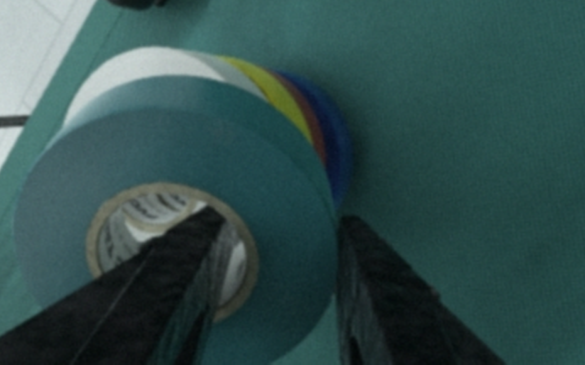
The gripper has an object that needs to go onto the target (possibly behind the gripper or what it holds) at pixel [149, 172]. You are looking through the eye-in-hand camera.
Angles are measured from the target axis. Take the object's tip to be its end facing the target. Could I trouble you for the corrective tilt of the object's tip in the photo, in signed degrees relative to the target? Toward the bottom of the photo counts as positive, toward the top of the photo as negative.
+27°
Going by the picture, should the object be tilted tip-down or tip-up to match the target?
tip-down
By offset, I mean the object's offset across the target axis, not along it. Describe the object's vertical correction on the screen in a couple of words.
Move it up
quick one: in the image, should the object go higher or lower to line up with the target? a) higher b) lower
a
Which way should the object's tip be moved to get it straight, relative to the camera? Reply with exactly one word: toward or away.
toward
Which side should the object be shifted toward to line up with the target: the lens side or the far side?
the far side
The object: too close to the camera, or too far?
Too close
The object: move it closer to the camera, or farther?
Farther
